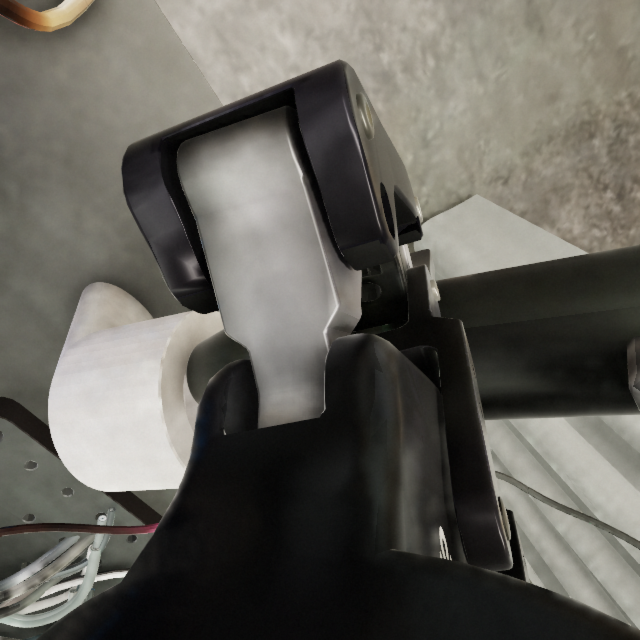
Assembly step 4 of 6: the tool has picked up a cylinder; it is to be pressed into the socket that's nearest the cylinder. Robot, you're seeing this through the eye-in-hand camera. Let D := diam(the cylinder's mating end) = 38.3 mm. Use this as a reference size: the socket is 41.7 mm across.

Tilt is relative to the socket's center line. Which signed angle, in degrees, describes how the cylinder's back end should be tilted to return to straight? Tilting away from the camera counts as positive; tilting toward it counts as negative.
+6°

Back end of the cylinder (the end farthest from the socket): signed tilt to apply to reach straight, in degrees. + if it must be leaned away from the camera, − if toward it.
6°

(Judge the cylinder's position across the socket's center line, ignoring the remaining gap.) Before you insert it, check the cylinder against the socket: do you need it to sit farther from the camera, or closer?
Farther

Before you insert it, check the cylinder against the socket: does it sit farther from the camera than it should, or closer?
Closer

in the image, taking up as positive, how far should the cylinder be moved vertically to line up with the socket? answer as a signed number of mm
-7.5 mm

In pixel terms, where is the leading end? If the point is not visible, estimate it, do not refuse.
(208, 375)

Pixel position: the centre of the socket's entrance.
(220, 394)

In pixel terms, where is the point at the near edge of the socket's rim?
(183, 400)

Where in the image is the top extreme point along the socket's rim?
(213, 338)

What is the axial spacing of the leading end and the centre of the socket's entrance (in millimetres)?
1.5

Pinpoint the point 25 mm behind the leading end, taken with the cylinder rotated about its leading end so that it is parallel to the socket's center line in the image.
(269, 366)

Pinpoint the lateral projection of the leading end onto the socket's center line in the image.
(223, 394)

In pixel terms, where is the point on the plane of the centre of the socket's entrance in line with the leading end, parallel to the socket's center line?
(205, 375)
